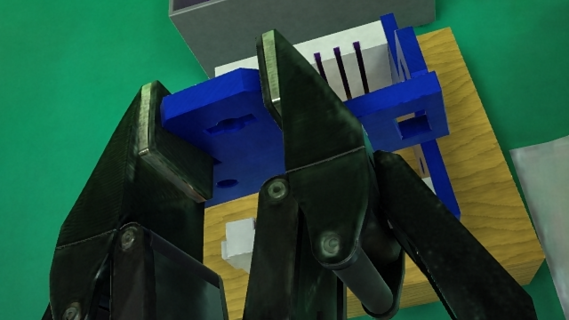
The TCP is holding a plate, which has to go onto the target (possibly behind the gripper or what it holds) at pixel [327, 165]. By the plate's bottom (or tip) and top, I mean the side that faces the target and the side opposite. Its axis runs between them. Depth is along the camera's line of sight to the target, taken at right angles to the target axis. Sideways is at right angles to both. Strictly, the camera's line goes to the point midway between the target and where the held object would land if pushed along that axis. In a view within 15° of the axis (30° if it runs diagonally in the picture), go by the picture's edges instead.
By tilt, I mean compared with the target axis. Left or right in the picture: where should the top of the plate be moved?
Right

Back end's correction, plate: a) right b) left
a

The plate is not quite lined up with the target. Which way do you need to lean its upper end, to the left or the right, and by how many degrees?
To the right, 9°

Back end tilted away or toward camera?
toward

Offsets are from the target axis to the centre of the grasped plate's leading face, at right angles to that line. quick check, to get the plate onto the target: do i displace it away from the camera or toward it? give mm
away from the camera, 30 mm

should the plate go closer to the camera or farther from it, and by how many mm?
farther from the camera, 30 mm

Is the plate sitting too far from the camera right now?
No
